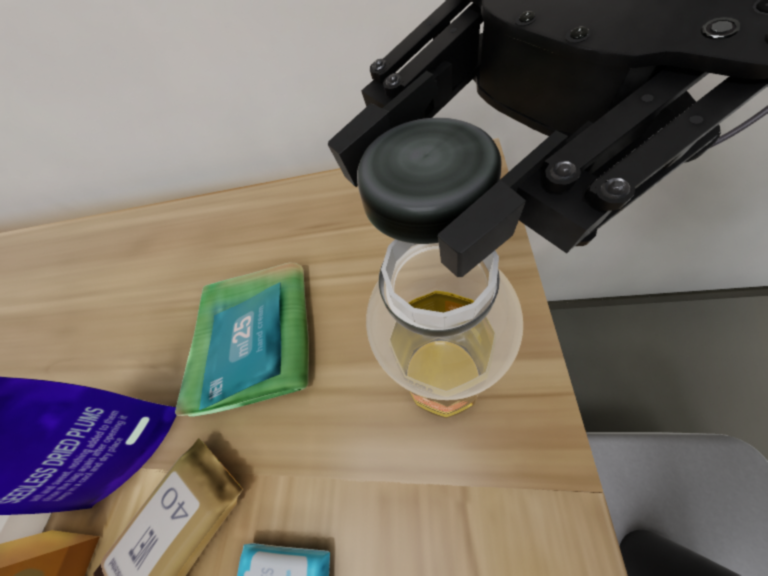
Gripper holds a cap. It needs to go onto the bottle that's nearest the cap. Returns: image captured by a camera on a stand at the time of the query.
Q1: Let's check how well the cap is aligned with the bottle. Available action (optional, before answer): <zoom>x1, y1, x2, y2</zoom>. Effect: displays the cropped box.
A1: <zoom>260, 30, 580, 350</zoom>
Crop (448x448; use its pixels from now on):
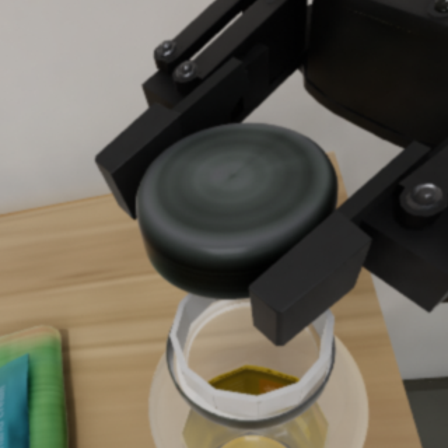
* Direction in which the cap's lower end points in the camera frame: [0.16, 0.46, 0.87]
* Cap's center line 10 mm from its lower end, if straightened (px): x=230, y=189

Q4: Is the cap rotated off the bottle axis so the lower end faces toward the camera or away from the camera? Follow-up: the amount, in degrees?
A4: 0°
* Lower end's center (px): x=233, y=227
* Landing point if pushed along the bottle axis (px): x=235, y=253
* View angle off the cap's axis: 47°
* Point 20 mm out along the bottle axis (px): x=246, y=264

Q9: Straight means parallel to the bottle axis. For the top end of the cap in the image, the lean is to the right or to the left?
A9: right

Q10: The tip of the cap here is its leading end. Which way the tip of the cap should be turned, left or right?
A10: It should be turned to the right.
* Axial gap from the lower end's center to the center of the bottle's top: 8.7 mm

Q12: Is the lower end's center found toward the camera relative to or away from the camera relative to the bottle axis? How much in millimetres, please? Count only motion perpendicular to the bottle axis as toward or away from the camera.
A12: 21.5 mm away

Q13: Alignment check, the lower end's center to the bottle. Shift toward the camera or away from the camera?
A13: Toward
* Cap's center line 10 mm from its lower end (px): x=232, y=189
